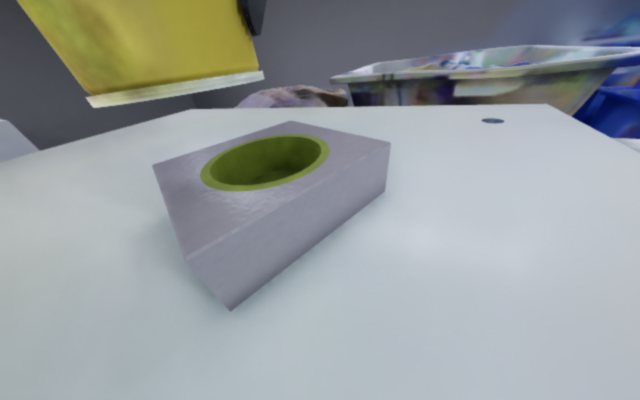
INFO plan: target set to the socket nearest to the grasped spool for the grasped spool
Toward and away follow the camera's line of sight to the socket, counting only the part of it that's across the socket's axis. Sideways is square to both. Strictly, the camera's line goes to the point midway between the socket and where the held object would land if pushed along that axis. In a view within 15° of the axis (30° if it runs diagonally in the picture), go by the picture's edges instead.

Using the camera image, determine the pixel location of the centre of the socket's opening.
(267, 155)

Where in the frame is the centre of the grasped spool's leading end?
(191, 90)

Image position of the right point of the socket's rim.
(316, 142)

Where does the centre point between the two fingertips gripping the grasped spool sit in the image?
(158, 38)

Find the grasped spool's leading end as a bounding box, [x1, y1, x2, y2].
[95, 78, 264, 108]

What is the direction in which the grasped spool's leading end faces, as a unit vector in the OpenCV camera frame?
[0.13, 0.80, 0.59]

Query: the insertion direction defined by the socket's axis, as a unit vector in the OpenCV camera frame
[0.11, 0.79, 0.60]

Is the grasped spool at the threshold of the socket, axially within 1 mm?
No

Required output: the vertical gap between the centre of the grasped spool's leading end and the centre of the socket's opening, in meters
0.025 m

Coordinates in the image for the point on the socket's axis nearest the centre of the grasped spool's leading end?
(245, 80)

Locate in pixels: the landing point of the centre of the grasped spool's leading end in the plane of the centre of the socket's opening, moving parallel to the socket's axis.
(229, 174)

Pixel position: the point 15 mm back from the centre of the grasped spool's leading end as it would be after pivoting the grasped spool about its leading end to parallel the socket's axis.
(153, 8)

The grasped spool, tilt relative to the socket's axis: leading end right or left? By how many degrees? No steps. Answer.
Right, 1 deg

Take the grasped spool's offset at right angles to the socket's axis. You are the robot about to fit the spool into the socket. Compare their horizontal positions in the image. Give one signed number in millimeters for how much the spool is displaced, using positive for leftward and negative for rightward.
+15 mm

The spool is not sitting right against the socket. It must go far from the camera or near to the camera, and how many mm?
Far from the camera, by 8 mm.

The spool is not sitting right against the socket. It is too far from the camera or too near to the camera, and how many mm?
Too near to the camera, by 8 mm.
